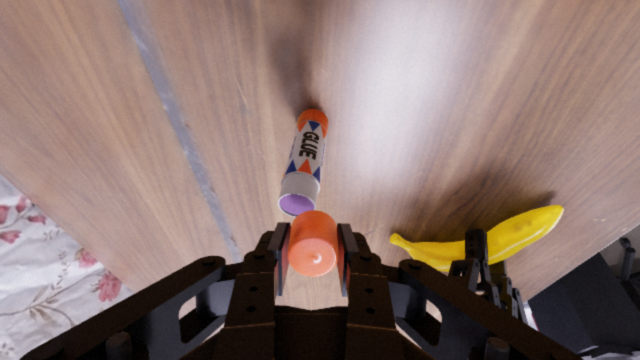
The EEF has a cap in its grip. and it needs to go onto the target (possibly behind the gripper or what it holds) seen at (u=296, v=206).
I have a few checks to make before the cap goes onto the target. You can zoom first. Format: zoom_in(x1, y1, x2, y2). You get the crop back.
zoom_in(280, 170, 420, 310)
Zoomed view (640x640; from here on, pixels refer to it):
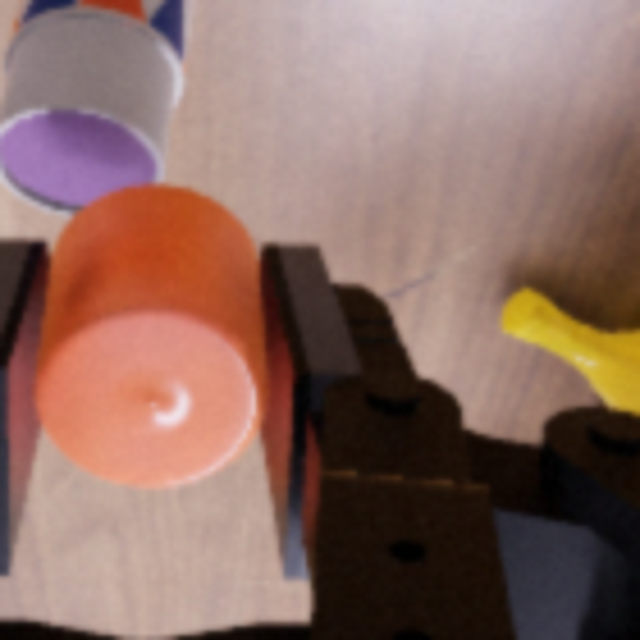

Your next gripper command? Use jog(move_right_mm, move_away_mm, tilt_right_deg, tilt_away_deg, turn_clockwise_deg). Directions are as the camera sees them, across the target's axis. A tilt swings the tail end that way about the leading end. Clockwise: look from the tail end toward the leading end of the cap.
jog(-12.9, 3.4, -2, 22, 0)
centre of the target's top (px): [76, 165]
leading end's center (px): [155, 274]
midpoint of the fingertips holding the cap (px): [152, 338]
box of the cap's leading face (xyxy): [50, 183, 259, 359]
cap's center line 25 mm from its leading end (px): [150, 403]
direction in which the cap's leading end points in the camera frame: [0.00, -0.41, 0.91]
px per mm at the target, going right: 7.1
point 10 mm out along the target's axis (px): [64, 223]

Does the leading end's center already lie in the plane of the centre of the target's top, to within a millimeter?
no
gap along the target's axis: 18 mm
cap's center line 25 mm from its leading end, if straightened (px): [131, 455]
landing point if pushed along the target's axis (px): [170, 165]
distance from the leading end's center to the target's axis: 13 mm
